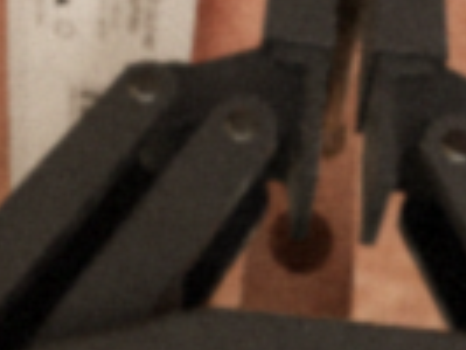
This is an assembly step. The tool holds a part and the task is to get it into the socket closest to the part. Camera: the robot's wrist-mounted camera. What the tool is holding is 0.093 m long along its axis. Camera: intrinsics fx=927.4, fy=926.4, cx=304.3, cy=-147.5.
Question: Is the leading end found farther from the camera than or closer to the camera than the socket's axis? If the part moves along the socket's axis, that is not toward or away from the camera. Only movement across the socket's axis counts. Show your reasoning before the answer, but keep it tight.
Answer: Leading end at [322, 137], socket at [301, 239]
Gap along the axis ≈ 28.9 mm
Pushed straight in, it lands at [306, 222]
Its miss has a component of 18.4 px farther from the camera
Scale that way ≈ 5.71 px/mm
Offset = 18.4 / 5.71 = 3.2 mm
Final answer: farther
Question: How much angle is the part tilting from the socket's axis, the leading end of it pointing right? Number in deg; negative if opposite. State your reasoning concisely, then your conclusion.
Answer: Leading end at [322, 137]
30 mm back along its center line: [343, 19]
If it were straight, that would be at [344, 20]
The difference has a component of 0.5 px left
At about 7.77 px/mm, that's 0.5 / 7.77 = 0.1 mm
Its back end leans asin(0.1 / 30) = 0° that way
Final answer: 0
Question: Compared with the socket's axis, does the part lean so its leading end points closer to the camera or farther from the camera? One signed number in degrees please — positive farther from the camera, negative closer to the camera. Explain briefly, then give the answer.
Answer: If it were straight, the part would be seen about 30° from end-on
It's seen about 30° from end-on
Its back end leans 30 - 30 = 0°
Final answer: 0
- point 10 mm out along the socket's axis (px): [306, 213]
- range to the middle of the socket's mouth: 17.1 cm
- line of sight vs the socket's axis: 24°
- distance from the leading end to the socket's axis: 3.3 mm
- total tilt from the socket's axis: 0°
